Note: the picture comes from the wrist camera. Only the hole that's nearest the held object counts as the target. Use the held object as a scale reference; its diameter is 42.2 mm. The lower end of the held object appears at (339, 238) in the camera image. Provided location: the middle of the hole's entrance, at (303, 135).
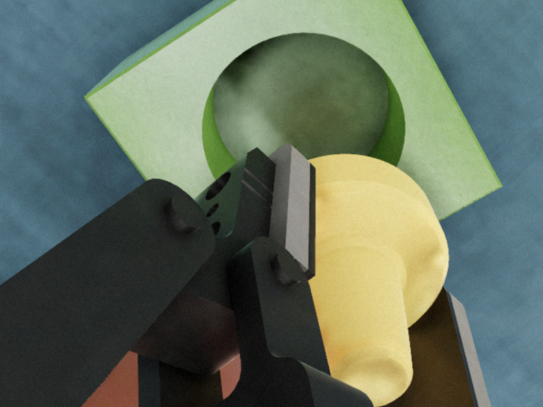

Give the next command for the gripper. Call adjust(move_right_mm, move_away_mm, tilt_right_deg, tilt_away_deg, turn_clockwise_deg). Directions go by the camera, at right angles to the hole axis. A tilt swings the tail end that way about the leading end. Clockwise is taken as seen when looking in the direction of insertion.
adjust(-4.5, -22.0, 0, -9, 0)
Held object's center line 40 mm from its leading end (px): (360, 366)
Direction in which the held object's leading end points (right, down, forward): [-0.04, -0.52, 0.85]
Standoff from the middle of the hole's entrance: 7.2 mm
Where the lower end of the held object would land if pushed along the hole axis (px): (337, 225)
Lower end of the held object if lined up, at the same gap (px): (304, 145)
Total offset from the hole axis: 22.5 mm
